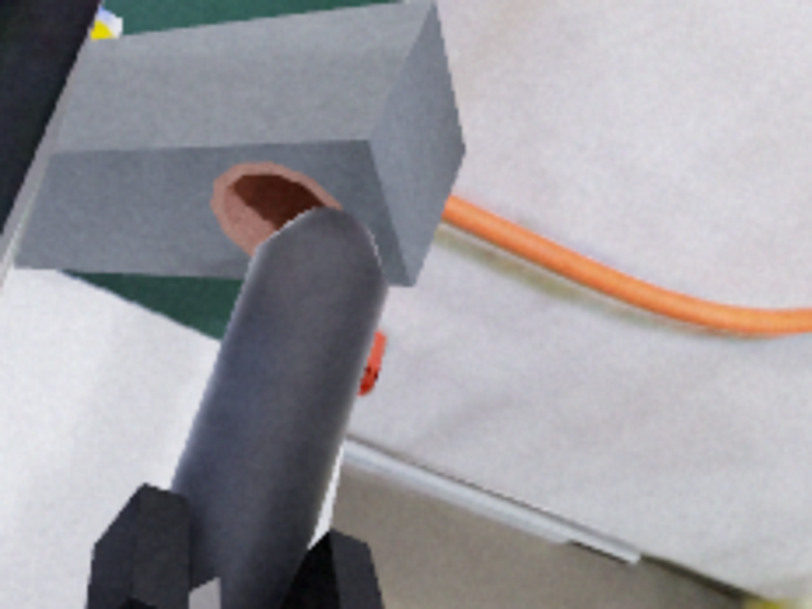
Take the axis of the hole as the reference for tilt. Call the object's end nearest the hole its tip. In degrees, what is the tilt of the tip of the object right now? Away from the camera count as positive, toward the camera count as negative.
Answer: -4°
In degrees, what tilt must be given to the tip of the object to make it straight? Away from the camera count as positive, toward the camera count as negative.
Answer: +4°
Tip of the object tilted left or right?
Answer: Left
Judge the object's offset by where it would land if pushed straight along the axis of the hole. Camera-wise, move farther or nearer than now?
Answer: Farther
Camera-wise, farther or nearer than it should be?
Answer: Nearer
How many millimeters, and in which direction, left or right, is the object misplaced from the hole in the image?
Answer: 10.4 mm, right
